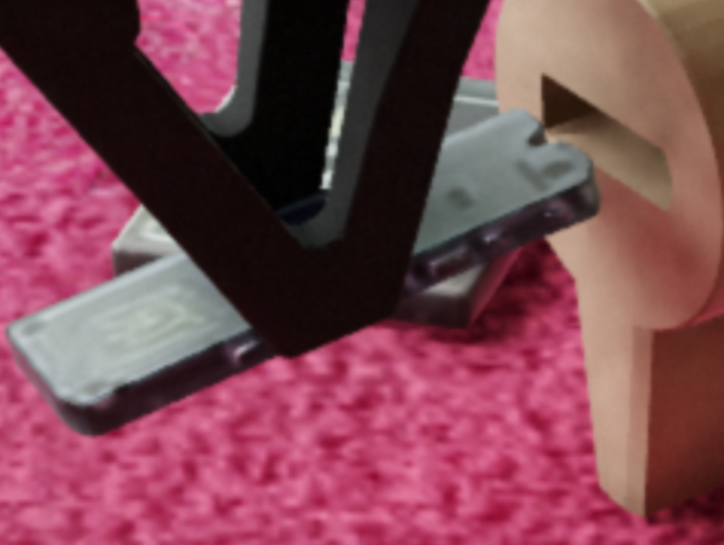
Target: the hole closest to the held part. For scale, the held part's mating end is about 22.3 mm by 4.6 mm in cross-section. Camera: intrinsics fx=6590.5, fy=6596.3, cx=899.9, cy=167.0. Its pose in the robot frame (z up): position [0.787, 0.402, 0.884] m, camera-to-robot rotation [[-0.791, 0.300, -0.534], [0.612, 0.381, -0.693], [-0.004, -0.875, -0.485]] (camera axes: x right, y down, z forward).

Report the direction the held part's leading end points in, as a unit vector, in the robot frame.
[-0.96, 0.19, 0.20]
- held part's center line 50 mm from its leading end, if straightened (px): [198, 289]

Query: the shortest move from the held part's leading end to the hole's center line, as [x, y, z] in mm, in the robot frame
[0.0, 0.4, -0.1]
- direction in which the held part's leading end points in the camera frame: [0.87, -0.39, 0.29]
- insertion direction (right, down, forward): [0.79, -0.30, 0.53]

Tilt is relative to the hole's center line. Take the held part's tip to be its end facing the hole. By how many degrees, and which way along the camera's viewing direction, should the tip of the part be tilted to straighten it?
15° away from the camera

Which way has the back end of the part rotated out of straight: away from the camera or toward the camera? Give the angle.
Away from the camera, 15°
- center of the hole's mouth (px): [606, 143]
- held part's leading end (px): [574, 151]

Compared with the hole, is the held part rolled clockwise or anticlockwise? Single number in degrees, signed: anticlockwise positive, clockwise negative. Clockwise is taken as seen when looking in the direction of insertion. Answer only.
3

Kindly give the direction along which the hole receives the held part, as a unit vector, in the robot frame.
[-1.00, 0.00, 0.00]
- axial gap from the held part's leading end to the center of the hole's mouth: 4 mm
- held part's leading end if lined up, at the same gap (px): [576, 154]
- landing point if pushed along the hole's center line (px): [604, 140]
